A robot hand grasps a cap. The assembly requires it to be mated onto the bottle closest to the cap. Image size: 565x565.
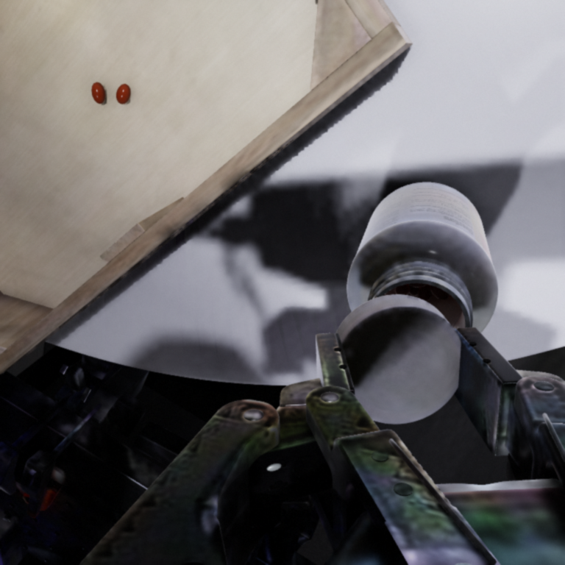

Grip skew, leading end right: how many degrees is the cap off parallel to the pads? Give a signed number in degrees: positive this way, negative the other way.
0
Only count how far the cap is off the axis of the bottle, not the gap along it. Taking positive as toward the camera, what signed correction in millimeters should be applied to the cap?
+4 mm
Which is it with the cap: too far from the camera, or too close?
Too far from the camera, 4 mm.
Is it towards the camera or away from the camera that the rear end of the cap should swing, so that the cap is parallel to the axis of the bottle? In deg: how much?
8° away
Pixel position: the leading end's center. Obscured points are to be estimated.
(392, 352)
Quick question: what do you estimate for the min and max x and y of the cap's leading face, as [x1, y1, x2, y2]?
[331, 294, 453, 407]
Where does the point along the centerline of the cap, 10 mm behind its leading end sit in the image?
(399, 366)
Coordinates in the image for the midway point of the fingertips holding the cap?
(393, 358)
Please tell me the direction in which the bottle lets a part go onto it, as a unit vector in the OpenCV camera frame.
[0.26, -0.40, 0.88]
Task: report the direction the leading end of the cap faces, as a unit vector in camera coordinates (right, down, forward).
[-0.02, -0.29, 0.96]
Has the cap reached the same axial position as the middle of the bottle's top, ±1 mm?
No
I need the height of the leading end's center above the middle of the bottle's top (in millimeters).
13
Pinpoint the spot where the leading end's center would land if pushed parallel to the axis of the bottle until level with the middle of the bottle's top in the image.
(395, 333)
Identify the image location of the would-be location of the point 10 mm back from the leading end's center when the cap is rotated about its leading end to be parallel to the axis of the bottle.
(390, 369)
